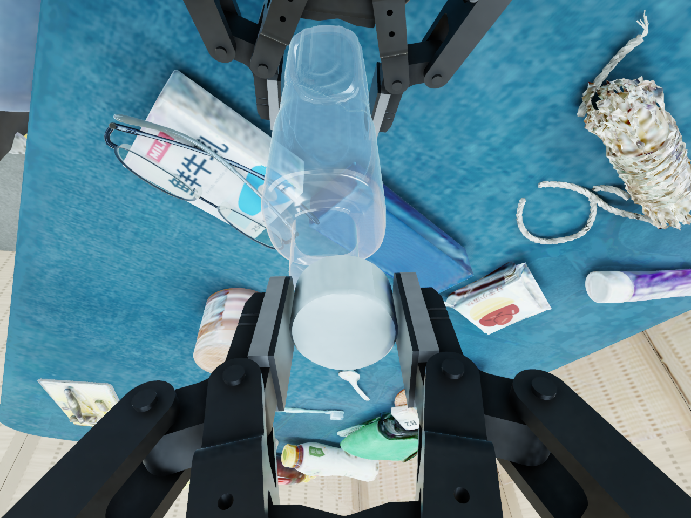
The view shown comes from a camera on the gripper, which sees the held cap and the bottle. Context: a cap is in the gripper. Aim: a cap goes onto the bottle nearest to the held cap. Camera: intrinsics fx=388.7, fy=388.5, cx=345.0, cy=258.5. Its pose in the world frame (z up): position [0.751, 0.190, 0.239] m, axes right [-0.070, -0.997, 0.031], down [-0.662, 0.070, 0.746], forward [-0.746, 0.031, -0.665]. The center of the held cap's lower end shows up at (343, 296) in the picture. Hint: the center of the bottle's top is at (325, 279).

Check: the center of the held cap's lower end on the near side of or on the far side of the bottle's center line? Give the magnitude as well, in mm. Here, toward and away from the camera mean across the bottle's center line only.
0 mm

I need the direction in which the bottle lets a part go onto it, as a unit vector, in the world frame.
[0.00, 0.00, -1.00]

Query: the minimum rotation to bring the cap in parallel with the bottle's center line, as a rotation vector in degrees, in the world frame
[1, -14, 0]

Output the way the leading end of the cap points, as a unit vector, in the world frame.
[-0.25, -0.01, -0.97]

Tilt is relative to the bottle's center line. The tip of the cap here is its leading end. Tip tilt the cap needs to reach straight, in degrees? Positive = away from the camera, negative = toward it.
-14°

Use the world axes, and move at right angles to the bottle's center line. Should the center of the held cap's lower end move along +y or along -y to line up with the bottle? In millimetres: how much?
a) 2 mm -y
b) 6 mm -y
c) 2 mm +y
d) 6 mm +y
d

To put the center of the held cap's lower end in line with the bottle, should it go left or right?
left

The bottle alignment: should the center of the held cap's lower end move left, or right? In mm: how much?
left, 6 mm

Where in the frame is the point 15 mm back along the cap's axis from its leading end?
(343, 327)

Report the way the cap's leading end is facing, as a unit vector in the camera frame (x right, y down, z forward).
[0.00, -0.56, 0.83]

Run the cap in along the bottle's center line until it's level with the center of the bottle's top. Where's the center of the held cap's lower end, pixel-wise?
(343, 279)

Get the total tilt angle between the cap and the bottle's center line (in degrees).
14°

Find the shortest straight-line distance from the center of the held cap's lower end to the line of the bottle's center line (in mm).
6 mm
